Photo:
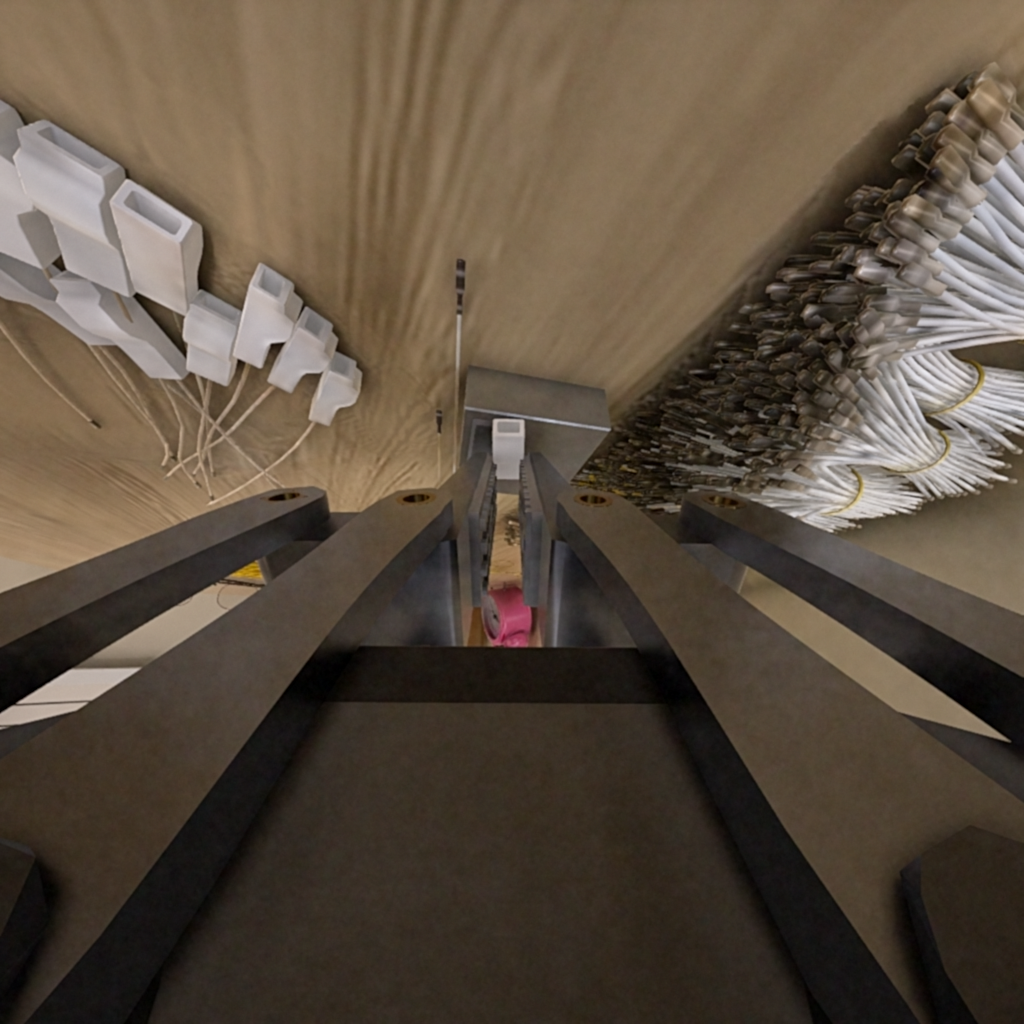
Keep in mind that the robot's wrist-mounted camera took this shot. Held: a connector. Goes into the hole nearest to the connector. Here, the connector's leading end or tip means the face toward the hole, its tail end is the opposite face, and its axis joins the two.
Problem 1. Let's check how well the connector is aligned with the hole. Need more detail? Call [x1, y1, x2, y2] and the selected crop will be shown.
[440, 350, 600, 510]
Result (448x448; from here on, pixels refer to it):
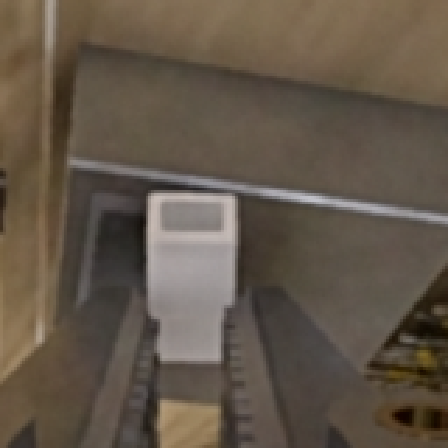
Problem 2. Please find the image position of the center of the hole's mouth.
(139, 287)
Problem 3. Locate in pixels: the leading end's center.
(191, 264)
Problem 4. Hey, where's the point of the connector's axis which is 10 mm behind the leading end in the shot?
(190, 330)
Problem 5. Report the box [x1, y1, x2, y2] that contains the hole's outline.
[79, 208, 214, 348]
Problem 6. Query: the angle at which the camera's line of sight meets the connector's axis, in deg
53°
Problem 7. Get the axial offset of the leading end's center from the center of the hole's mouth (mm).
3.4 mm
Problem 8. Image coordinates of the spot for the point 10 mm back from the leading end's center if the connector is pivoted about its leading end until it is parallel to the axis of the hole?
(191, 331)
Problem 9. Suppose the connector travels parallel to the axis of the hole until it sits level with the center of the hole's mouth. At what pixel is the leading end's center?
(192, 242)
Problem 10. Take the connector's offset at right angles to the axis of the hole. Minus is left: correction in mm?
-6.9 mm
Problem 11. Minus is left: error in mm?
6.9 mm
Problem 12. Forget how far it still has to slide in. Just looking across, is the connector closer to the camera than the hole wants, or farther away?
closer
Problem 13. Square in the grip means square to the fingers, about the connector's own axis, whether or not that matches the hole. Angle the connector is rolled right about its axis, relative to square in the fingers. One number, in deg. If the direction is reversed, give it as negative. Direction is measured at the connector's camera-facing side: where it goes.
0
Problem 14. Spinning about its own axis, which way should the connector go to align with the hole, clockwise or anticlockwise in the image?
It should go clockwise.
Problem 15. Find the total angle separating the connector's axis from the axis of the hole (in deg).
0°
